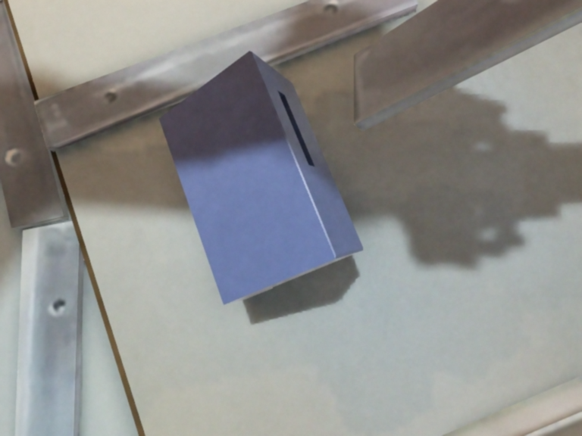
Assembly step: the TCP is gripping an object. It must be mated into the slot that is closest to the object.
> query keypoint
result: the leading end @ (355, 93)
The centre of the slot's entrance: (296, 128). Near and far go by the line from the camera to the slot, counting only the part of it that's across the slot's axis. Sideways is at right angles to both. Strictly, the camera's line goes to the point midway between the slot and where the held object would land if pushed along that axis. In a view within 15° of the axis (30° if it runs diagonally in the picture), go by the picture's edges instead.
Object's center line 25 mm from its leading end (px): (422, 55)
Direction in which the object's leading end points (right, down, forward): [-0.73, 0.26, 0.63]
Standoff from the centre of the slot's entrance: 25.6 mm
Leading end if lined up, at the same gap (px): (355, 92)
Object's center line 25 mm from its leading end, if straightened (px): (423, 52)
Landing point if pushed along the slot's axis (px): (296, 129)
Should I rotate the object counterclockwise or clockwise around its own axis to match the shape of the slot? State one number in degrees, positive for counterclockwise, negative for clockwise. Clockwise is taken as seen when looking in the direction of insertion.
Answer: 24
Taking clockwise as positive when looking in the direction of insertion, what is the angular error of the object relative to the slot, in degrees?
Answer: 24°
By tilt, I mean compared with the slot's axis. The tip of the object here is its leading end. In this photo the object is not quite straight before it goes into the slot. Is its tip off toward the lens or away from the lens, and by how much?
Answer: Away from the lens, 17°
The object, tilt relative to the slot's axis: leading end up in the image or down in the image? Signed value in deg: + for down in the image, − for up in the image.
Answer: -1
